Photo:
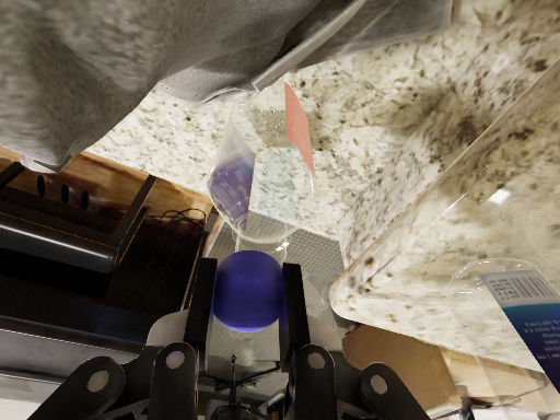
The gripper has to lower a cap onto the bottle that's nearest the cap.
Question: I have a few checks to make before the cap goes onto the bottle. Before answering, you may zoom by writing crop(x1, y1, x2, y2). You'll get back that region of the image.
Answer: crop(150, 210, 310, 370)
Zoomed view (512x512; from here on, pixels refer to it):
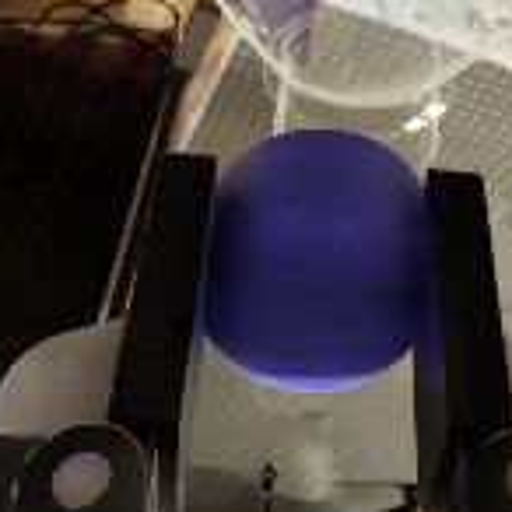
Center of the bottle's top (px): (355,142)
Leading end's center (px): (321,216)
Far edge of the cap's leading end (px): (316,297)
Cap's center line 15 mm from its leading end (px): (315,292)
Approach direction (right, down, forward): [0.00, -0.65, 0.76]
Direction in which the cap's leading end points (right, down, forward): [-0.05, -0.45, 0.89]
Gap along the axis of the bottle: 12 mm
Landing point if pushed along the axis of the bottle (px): (326,150)
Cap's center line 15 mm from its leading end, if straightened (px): (312,309)
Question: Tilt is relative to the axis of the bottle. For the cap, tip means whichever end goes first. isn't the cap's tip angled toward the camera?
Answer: no
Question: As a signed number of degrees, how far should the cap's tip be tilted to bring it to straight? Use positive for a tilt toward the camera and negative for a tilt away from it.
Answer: +14°
